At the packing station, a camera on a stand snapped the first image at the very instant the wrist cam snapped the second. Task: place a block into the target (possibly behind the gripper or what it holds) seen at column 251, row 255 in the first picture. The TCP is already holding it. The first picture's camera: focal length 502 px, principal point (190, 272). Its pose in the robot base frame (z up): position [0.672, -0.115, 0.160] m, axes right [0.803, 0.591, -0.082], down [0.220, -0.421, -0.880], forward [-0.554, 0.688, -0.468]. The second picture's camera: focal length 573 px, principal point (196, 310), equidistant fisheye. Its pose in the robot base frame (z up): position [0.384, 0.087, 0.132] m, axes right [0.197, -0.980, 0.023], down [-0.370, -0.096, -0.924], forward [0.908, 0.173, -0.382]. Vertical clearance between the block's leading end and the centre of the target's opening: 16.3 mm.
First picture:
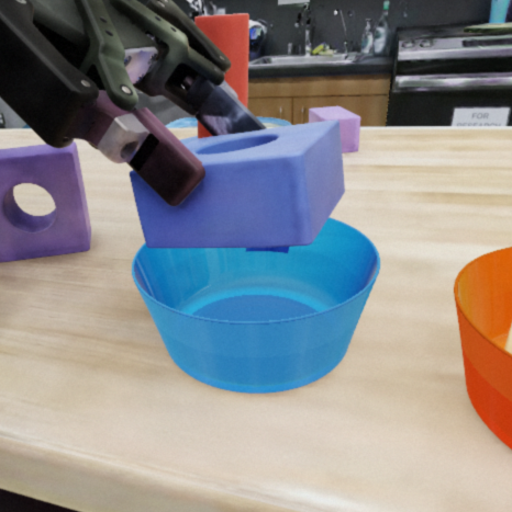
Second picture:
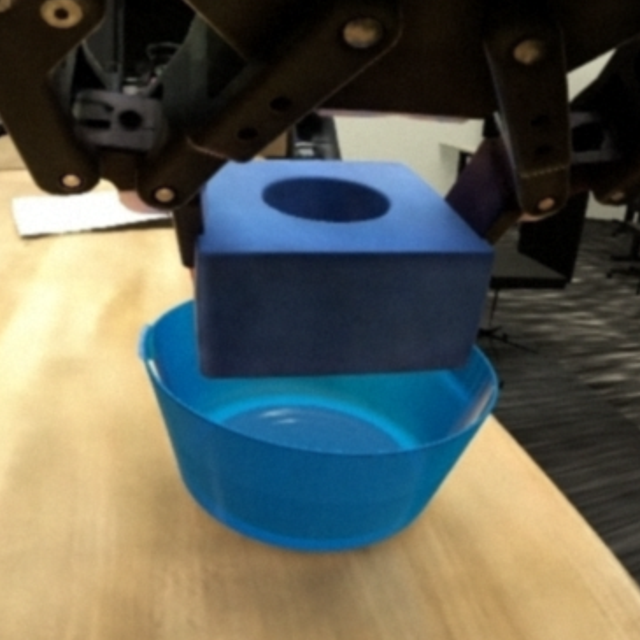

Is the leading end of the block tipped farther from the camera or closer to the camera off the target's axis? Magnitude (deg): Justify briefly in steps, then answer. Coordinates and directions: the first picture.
If it were straight, the block would be seen about 68° from end-on
It's seen about 73° from end-on
Its top leans 73 - 68 = 5° farther from the camera, so its leading end points closer to the camera
Final answer: closer, 5 degrees
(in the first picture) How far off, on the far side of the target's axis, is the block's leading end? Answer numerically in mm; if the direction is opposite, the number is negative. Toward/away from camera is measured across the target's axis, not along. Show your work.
The first picture: leading end at (251, 220), target at (251, 255)
The second picture: leading end at (314, 306), target at (323, 349)
Let g be the gap along the axis, d the offset away from the first picture's camera, and s the offset to the right in the first picture
s ≈ 0.1 mm
In the first picture it looks 17.1 mm out along the axis: 0.9 g + 0.44 d = 17.1
In the second picture it looks -4.6 mm across the axis (right is positive): -0.83 d - 0.56 s = -4.6
Solving: g = 16.3 mm, d = 5.5 mm
Final answer: 5.5
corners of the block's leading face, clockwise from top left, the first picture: (145, 252), (210, 201), (346, 191), (311, 248)
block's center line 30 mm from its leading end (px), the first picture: (241, 159)
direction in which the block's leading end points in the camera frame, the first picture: [0.19, 0.91, 0.37]
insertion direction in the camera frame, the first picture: [0.08, 0.88, 0.47]
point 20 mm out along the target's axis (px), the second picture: (330, 293)
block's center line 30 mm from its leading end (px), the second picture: (322, 218)
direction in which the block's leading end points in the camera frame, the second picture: [0.02, 0.86, 0.51]
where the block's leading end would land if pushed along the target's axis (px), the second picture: (309, 351)
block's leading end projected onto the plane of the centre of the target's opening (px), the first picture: (252, 250)
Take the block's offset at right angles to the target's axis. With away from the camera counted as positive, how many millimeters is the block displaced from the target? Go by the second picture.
-3.0 mm
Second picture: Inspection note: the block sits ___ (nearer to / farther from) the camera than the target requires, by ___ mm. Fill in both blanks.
Nearer to, 3.0 mm
